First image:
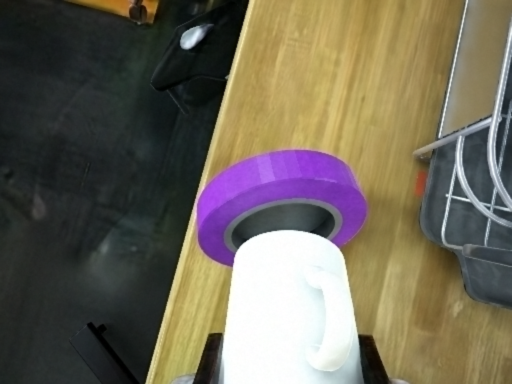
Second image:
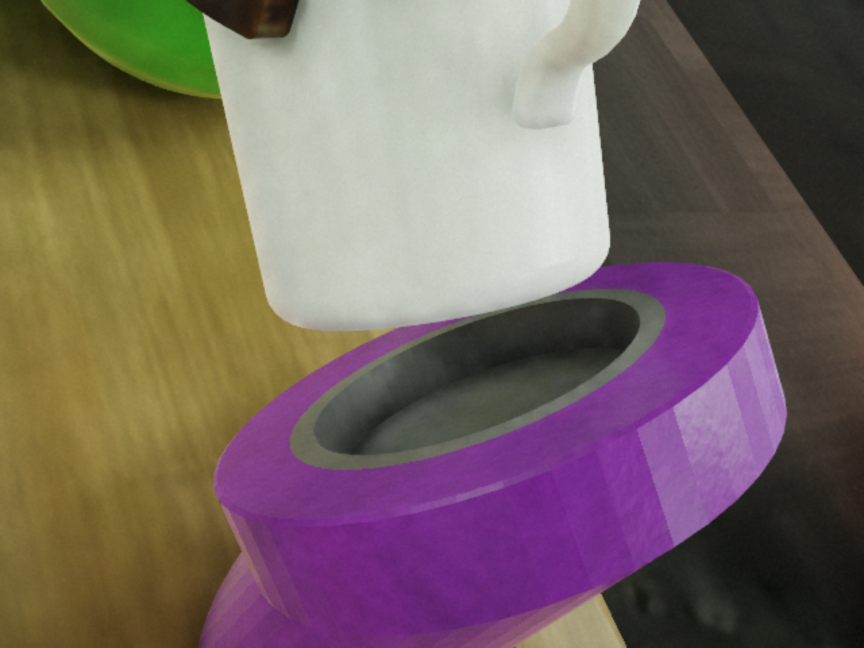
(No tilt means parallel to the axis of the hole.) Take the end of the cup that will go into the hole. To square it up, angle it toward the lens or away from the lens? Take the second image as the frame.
Away from the lens
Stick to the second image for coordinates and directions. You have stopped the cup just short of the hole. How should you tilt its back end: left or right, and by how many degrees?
Left, 10.6°
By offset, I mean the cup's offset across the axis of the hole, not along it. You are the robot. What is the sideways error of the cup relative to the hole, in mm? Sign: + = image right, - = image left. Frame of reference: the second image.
-0.7 mm
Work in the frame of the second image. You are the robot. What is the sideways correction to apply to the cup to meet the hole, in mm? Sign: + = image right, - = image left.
+0.7 mm
